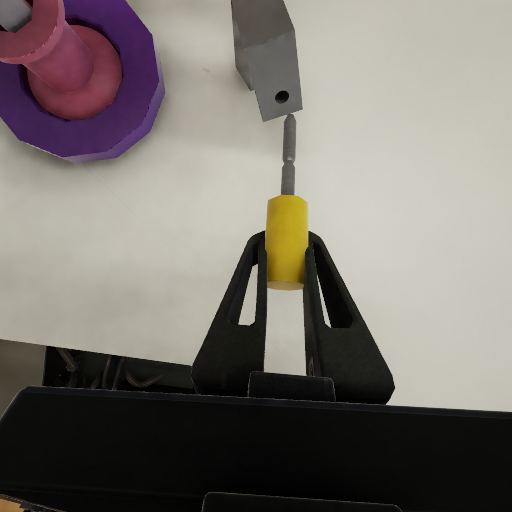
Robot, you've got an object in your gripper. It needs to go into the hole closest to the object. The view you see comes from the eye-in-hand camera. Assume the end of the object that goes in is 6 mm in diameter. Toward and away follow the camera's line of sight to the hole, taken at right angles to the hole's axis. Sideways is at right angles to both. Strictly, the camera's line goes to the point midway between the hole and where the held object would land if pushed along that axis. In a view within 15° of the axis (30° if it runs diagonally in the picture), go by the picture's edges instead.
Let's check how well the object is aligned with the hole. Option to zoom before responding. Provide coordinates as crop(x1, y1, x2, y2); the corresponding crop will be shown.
crop(240, 70, 360, 190)
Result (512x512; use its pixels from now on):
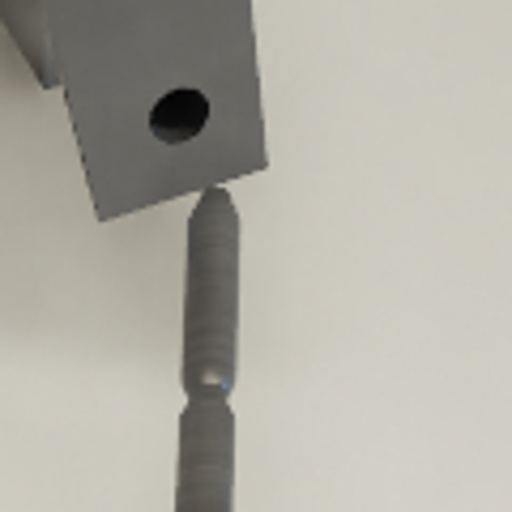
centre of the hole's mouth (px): (179, 116)
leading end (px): (215, 195)
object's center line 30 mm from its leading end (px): (206, 425)
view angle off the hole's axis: 38.8°
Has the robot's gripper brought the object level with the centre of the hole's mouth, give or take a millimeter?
no
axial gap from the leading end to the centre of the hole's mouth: 11.5 mm
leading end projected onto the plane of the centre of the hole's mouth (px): (193, 126)
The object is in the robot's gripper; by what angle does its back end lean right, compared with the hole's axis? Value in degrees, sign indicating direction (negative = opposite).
-14.9
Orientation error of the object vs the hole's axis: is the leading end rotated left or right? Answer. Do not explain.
right
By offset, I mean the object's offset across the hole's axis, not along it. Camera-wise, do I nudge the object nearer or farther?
nearer
